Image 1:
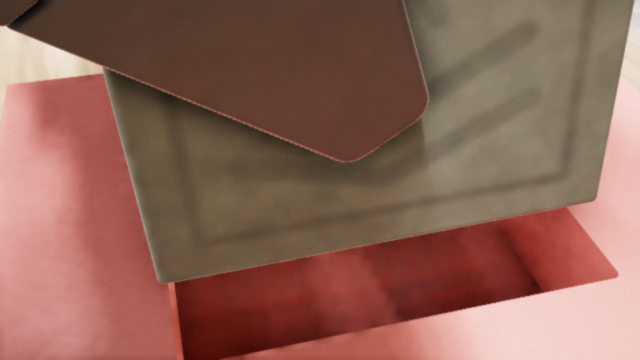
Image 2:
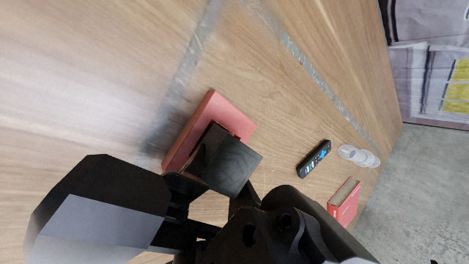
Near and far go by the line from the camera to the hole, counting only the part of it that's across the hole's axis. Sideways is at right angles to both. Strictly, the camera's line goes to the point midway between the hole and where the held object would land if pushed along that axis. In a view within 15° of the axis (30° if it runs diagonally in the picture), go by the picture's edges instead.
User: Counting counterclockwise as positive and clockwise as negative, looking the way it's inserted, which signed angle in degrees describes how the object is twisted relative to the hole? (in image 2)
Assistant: -1.9°
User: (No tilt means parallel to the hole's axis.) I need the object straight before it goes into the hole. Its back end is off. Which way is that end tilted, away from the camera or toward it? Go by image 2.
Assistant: Toward the camera.
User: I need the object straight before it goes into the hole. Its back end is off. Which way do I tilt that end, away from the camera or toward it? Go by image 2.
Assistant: Away from the camera.
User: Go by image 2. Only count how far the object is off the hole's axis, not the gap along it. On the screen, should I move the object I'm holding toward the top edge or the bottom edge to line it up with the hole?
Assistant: top
